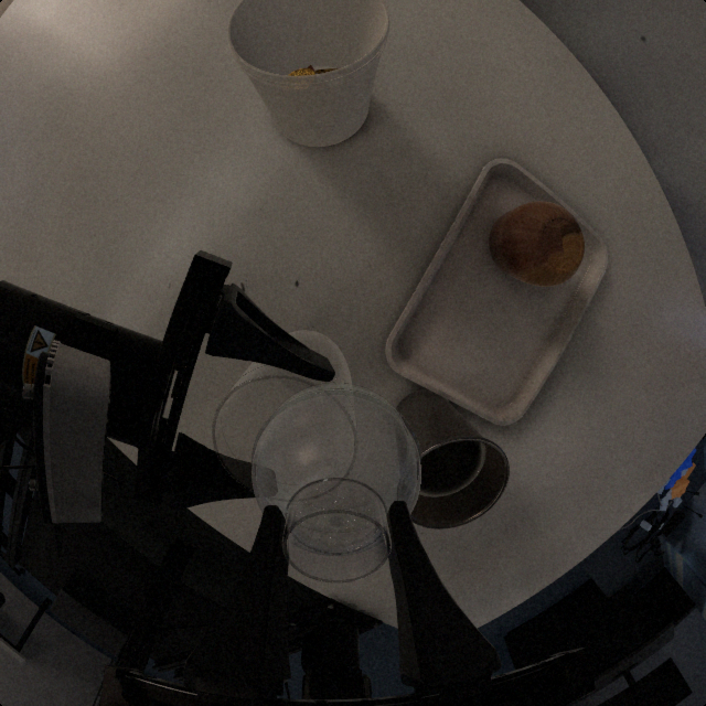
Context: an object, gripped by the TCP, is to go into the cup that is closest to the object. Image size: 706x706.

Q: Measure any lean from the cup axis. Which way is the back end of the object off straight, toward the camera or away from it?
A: Toward the camera, by 4°.
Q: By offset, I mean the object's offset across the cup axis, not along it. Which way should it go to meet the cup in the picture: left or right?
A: Left
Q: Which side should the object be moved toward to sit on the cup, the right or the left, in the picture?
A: left
